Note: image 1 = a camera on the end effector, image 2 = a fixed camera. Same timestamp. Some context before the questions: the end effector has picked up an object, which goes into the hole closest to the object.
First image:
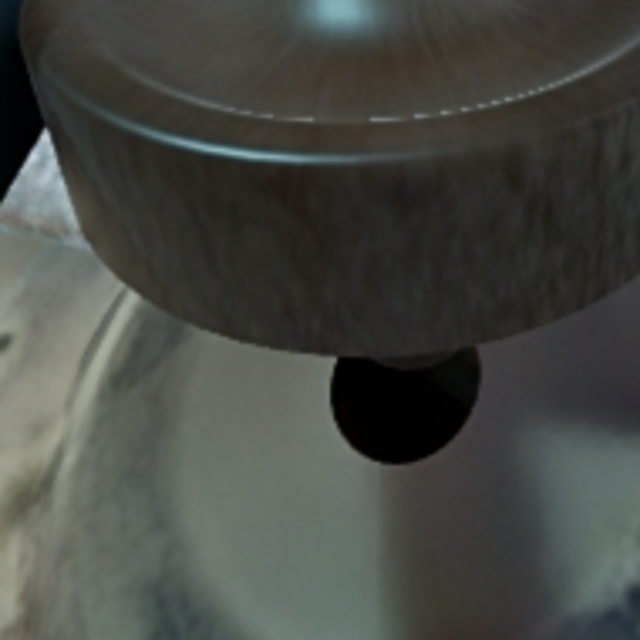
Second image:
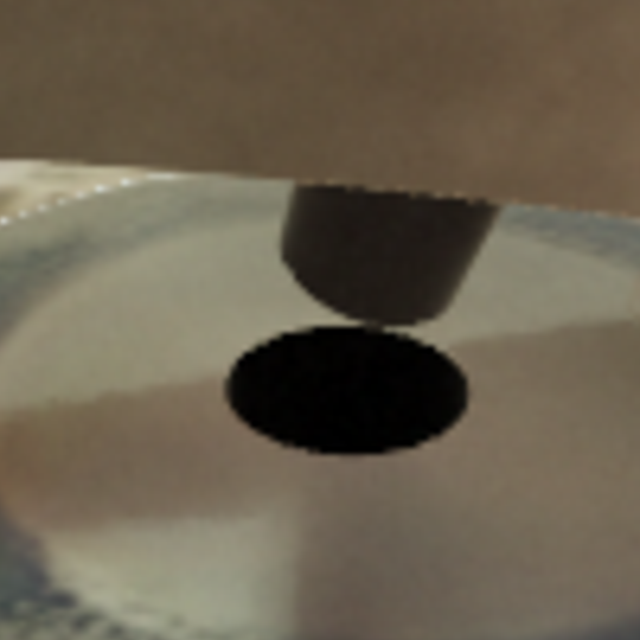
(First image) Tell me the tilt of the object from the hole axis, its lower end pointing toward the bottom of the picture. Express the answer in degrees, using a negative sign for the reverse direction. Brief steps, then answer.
Lower end at [412, 321]
30 mm back along its center line: [397, 127]
If it were straight, that would be at [325, 184]
The difference has a component of 55.3 px toward the top of the picture
At about 8.03 px/mm, that's 55.3 / 8.03 = 6.9 mm
Its top leans asin(6.9 / 30) = 13° that way, so its lower end points toward the bottom of the picture
Answer: 13
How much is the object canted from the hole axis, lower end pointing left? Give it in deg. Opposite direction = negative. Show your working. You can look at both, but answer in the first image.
Lower end at [412, 321]
30 mm back along its center line: [397, 127]
If it were straight, that would be at [325, 184]
The difference has a component of 64.8 px right
At about 9.38 px/mm, that's 64.8 / 9.38 = 6.9 mm
Its top leans asin(6.9 / 30) = 13° that way, so its lower end points left
Answer: 13
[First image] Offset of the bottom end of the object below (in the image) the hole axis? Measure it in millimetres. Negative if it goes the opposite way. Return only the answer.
-0.3
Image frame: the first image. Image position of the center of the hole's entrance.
[404, 377]
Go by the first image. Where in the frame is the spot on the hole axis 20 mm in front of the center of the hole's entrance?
[354, 308]
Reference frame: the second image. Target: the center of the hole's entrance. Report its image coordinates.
[347, 387]
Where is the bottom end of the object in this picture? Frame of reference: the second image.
[365, 270]
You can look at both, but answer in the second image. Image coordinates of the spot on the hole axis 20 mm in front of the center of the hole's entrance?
[349, 178]
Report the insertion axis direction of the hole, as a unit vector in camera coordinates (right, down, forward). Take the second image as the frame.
[0.08, 0.76, 0.65]
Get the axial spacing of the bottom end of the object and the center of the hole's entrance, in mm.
14.3
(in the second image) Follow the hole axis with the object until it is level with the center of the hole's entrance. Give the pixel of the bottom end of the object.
[362, 421]
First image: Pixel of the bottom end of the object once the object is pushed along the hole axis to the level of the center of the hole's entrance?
[443, 370]
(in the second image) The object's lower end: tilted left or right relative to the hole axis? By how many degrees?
16° left
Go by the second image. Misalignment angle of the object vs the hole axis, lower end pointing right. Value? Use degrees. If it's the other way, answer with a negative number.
-16
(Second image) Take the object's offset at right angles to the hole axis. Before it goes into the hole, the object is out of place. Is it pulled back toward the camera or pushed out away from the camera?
Pulled back
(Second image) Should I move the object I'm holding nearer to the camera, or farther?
I should move it farther.
